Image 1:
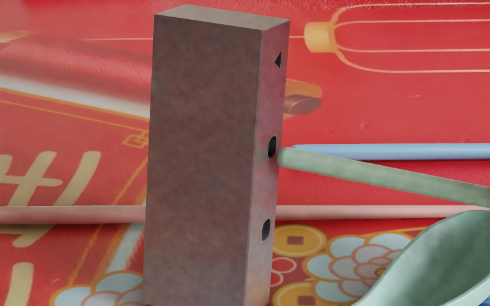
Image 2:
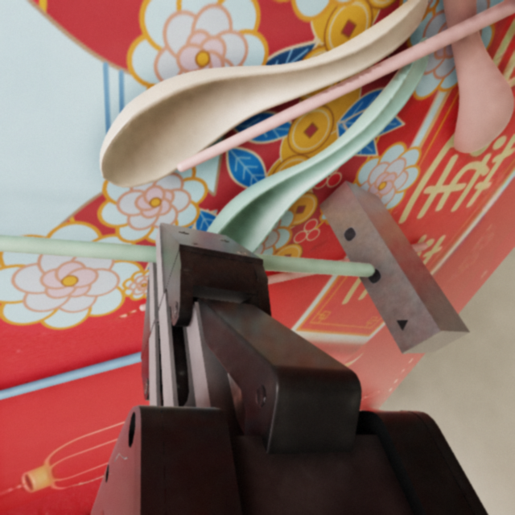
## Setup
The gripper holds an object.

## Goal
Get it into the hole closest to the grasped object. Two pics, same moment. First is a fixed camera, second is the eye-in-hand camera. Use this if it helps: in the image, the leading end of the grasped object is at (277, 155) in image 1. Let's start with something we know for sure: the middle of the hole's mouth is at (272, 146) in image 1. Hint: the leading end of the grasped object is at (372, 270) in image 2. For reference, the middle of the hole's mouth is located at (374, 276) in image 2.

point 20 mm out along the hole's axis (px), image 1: (333, 158)
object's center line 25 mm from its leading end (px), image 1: (358, 171)
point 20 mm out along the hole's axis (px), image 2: (352, 271)
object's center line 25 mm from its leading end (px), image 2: (333, 267)
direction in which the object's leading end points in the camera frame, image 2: [0.86, 0.07, 0.50]
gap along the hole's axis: 3 mm
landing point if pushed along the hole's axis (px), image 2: (374, 271)
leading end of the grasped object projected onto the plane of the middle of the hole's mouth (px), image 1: (269, 154)

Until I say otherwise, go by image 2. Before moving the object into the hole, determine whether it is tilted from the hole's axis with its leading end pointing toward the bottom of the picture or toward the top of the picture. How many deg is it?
6.2 degrees up

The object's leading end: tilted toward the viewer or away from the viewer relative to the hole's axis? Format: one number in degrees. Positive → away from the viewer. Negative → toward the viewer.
-12.9
